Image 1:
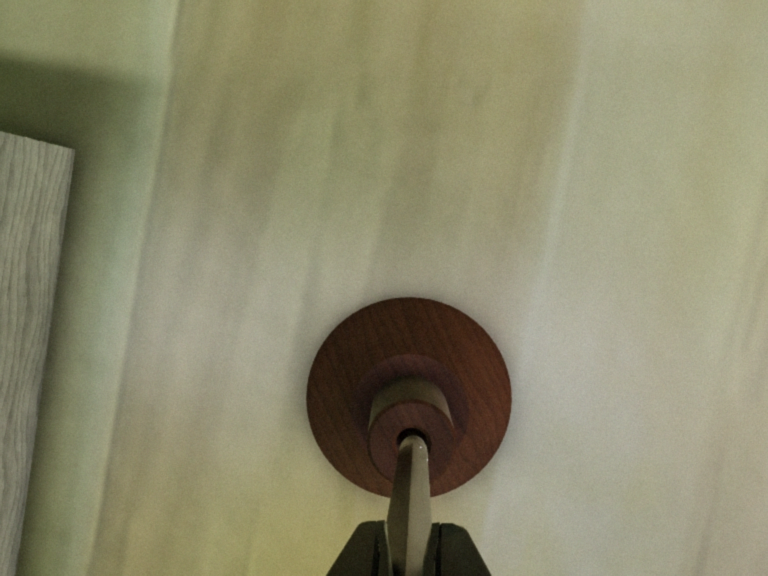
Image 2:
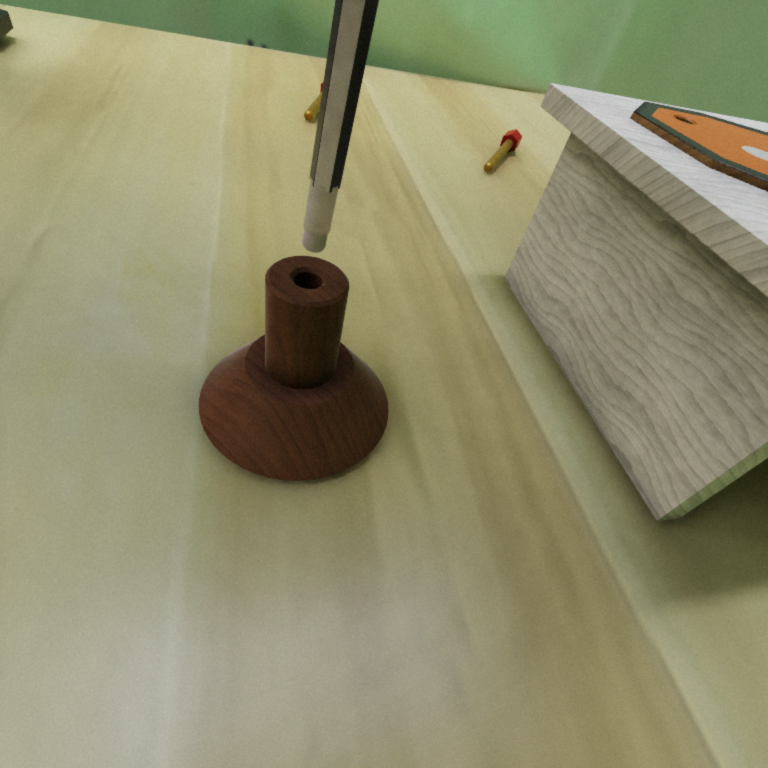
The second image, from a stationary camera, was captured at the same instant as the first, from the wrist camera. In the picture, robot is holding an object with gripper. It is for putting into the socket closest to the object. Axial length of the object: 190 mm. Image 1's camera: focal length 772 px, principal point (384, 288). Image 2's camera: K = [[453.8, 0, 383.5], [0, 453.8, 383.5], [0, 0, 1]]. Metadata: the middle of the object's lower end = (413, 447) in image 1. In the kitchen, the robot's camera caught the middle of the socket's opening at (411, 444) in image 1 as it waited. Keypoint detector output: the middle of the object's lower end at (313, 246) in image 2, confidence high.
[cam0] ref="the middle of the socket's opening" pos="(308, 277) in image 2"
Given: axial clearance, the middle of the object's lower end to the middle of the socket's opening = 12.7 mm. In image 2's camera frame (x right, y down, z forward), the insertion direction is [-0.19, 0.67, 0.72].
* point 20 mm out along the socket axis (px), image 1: (413, 465)
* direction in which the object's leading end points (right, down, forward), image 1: [0.04, 0.06, 1.00]
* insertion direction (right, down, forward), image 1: [0.02, -0.08, 1.00]
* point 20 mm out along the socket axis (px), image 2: (313, 217)
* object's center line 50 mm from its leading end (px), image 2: (348, 46)
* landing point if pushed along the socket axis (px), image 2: (310, 283)
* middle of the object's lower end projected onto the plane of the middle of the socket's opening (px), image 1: (412, 434)
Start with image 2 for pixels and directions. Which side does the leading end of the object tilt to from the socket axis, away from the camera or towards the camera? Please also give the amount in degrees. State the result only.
away, 7°
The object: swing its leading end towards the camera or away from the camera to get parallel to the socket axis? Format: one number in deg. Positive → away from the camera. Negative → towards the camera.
-7
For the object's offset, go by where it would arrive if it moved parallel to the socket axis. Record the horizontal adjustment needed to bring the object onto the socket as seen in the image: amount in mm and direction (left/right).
0.7 mm left
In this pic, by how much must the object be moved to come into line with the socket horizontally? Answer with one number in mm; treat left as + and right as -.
+0.7 mm
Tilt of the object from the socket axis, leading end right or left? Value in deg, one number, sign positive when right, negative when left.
-4
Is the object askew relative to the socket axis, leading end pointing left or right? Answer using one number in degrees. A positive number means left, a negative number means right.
4
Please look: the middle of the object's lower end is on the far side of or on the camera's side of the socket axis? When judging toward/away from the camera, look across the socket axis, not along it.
camera's side
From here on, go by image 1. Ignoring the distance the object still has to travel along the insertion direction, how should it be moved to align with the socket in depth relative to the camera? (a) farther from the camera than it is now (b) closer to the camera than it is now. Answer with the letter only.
a
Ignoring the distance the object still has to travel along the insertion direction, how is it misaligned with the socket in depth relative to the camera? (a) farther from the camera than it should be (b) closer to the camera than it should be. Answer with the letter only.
b
